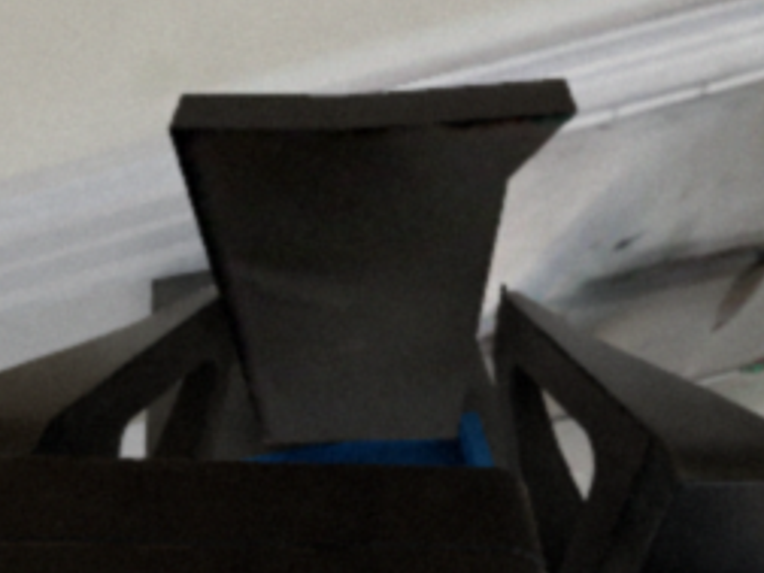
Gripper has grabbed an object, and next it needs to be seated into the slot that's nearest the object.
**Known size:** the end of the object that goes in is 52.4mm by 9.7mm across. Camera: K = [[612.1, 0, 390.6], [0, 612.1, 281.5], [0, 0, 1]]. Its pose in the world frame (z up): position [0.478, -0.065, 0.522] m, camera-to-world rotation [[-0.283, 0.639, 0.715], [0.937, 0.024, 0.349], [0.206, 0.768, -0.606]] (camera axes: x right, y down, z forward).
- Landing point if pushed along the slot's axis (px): [360, 425]
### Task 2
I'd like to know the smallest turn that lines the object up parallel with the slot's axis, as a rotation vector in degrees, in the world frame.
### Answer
[-1, 4, 1]
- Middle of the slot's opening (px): [363, 466]
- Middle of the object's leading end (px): [360, 424]
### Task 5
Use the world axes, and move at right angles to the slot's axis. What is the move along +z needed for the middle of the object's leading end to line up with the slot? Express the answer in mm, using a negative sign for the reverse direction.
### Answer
11
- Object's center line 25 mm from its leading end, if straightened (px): [352, 380]
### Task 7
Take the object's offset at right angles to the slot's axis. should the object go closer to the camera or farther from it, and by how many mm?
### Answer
closer to the camera, 11 mm
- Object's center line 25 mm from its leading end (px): [352, 373]
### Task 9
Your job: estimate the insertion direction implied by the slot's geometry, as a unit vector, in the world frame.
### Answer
[0.95, 0.32, 0.00]
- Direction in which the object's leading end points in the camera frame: [0.03, 0.67, 0.74]
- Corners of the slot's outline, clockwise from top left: [251, 462], [461, 418], [476, 470], [255, 518]
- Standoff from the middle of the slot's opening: 1 mm
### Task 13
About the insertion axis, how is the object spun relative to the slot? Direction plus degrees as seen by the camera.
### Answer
CW 11°
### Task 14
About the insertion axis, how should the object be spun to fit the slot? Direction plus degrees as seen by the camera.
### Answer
CCW 11°
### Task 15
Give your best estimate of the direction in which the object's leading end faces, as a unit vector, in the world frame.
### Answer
[0.95, 0.31, 0.08]
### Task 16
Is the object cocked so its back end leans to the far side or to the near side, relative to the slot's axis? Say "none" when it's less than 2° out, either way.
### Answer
Far side
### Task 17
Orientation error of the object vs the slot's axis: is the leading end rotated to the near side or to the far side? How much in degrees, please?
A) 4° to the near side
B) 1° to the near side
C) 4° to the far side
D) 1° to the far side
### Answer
A
